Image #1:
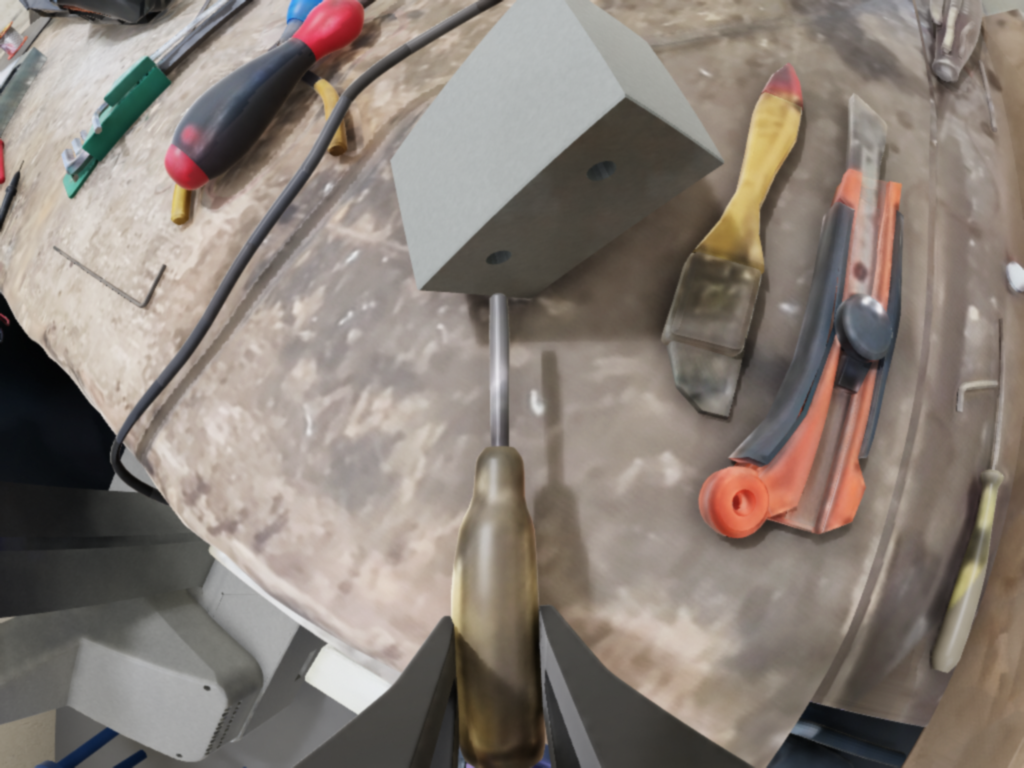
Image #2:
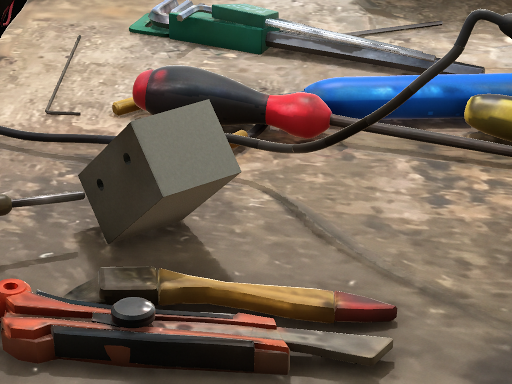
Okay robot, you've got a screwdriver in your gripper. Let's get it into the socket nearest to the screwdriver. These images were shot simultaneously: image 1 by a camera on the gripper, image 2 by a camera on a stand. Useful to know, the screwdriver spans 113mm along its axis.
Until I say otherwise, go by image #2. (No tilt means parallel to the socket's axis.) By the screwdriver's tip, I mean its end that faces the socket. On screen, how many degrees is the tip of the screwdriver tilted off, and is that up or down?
10°, down
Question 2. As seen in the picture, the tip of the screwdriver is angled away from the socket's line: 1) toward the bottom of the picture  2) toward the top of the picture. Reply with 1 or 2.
1
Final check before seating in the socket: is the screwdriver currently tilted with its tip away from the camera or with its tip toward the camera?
It is tilted with its tip 10° toward the camera.
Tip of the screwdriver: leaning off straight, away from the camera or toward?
Toward
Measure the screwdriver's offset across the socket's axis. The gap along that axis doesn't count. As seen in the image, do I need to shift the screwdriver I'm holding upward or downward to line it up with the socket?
upward
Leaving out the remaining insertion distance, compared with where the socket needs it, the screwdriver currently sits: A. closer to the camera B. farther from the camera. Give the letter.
B
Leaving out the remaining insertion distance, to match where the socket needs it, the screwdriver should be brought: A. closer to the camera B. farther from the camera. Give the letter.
A
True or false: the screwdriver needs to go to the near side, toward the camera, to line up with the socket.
True
